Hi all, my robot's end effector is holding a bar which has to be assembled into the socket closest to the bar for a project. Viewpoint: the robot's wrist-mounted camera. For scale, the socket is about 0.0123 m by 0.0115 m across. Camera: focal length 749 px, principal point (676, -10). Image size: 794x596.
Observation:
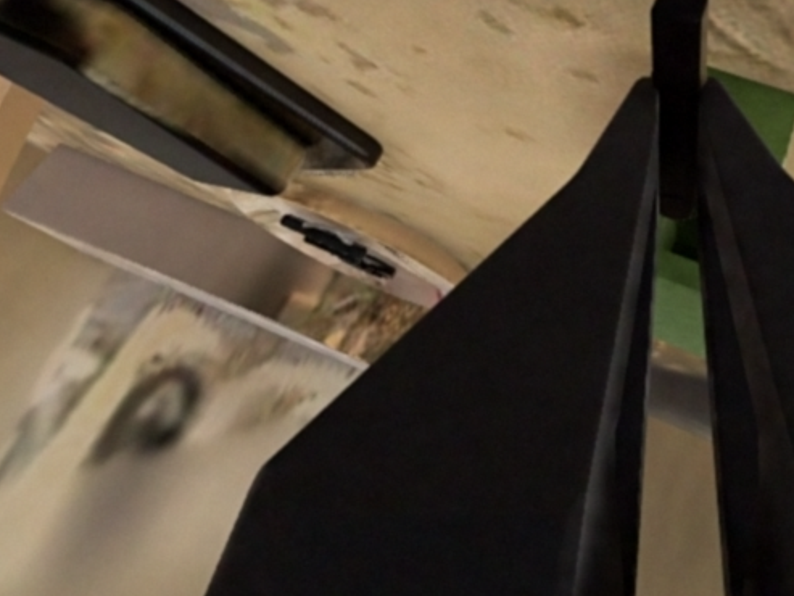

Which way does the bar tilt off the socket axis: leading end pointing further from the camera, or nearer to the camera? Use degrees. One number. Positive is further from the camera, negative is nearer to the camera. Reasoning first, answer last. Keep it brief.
If it were straight, the bar would be seen about 22° from end-on
It's seen about 34° from end-on
Its rear end leans 34 - 22 = 12° further from the camera, so its leading end points nearer to the camera
So: -12

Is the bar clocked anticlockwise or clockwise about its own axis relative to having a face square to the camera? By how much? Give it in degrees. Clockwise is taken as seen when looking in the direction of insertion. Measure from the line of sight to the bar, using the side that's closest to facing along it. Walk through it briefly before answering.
Across its leading end, its midline runs from (660, 200) to (699, 209)
Square to the camera, that would run from (659, 204) to (700, 204)
So it's rolled about 14° clockwise
So: 14° clockwise

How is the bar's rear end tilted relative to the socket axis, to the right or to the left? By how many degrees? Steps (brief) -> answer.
Leading end at (679, 204)
30 mm back along its center line: (679, 85)
If it were straight, that would be at (681, 122)
The difference has a component of 4.0 px to the left
At about 7.01 px/mm, that's 4.0 / 7.01 = 0.6 mm
Its rear end leans asin(0.6 / 30) = 1° that way, so its leading end points to the right
So: 1° left

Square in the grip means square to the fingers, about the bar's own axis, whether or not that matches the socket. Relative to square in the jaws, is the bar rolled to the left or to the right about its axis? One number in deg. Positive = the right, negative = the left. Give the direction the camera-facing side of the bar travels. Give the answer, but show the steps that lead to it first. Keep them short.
Across its leading end, its midline runs from (660, 200) to (699, 209)
Square in the fingers, that would run from (659, 205) to (700, 204)
So it's rolled about 15° to the left
So: -15
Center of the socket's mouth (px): (696, 228)
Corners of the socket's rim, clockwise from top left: (675, 189), (737, 211), (717, 270), (653, 246)
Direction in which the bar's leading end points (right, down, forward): [0.00, 0.76, 0.65]
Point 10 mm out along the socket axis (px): (697, 207)
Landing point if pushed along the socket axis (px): (679, 229)
